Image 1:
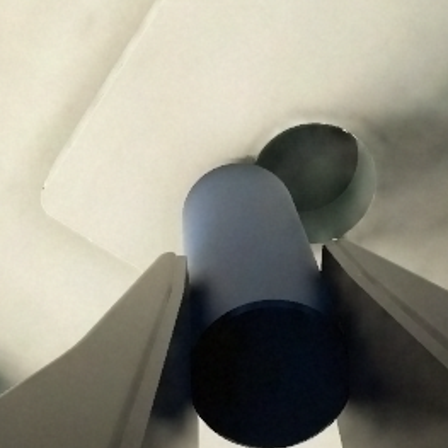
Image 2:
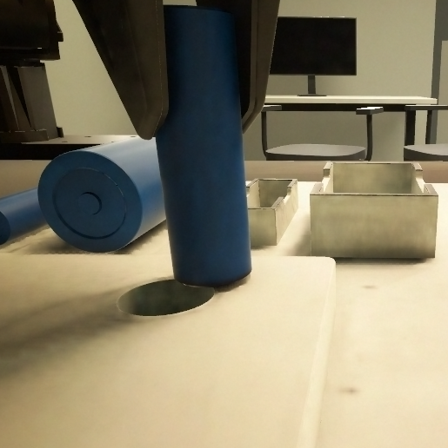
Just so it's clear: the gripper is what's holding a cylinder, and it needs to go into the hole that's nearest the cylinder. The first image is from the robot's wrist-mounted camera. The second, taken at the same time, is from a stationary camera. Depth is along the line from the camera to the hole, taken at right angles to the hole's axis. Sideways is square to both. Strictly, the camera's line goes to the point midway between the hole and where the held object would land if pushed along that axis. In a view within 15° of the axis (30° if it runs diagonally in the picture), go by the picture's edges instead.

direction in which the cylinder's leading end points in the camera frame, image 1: [-0.04, -0.36, 0.93]
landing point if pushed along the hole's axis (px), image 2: [214, 278]
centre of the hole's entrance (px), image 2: [167, 295]
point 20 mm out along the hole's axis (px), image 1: [333, 234]

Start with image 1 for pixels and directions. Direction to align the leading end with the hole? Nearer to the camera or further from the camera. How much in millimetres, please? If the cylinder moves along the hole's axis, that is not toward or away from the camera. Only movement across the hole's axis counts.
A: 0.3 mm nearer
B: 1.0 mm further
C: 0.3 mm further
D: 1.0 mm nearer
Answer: D

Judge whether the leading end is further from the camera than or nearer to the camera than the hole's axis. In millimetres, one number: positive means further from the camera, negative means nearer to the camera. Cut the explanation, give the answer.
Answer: 1.0

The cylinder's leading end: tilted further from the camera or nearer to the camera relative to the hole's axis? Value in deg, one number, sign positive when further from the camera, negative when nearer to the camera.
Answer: 1

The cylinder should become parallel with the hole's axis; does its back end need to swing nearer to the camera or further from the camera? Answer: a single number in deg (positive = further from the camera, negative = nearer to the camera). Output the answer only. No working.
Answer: 1
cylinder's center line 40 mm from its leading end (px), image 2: [192, 66]
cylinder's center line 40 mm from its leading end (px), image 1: [263, 338]
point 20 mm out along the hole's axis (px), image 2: [153, 192]
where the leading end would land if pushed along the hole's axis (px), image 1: [237, 214]

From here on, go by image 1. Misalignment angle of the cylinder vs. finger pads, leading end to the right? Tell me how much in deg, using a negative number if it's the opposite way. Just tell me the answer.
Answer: -1
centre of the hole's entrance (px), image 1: [312, 184]
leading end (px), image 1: [238, 216]
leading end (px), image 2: [213, 273]

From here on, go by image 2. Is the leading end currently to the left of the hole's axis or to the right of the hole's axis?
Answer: right

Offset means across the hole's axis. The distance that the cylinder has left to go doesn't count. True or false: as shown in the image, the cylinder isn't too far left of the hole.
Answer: True
